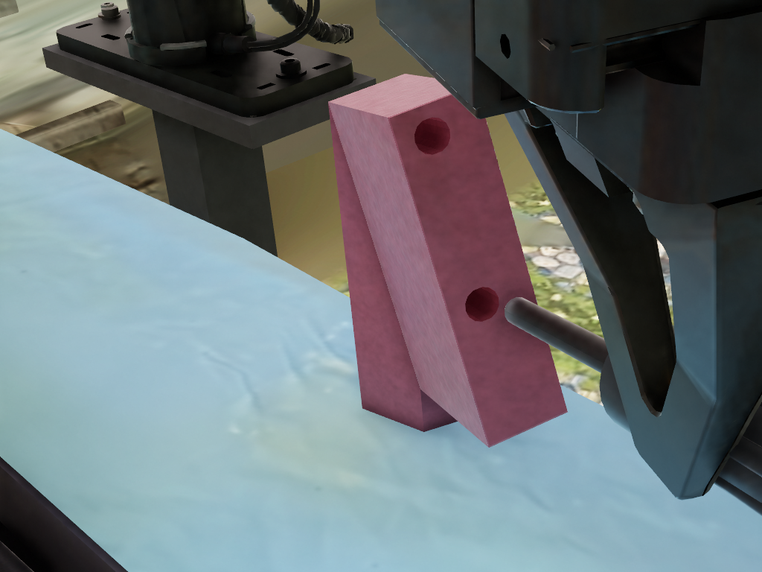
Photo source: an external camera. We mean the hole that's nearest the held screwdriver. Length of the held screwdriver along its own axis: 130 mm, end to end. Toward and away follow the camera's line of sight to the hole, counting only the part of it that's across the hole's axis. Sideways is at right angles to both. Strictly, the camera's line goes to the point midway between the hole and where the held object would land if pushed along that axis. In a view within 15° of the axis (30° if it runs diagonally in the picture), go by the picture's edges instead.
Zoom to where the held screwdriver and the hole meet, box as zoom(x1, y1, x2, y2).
zoom(450, 230, 590, 370)
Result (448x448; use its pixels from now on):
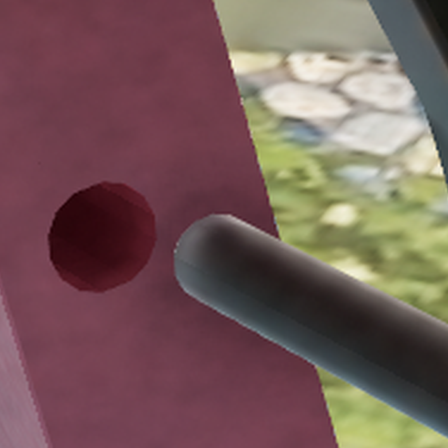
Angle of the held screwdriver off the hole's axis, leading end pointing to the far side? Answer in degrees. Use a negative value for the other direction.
-1
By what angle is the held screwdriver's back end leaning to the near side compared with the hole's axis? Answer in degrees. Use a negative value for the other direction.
-1
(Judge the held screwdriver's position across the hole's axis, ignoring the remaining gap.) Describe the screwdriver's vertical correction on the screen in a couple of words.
Move it down
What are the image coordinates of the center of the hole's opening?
[102, 237]
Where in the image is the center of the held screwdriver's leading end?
[205, 252]
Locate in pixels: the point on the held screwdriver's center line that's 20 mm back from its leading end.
[337, 326]
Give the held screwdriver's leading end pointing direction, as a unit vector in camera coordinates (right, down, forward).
[-0.33, -0.22, 0.92]
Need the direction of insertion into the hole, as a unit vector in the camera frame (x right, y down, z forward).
[-0.31, -0.21, 0.92]
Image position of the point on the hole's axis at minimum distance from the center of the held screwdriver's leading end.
[197, 292]
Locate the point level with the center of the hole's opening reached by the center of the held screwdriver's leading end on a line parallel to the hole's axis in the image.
[110, 199]
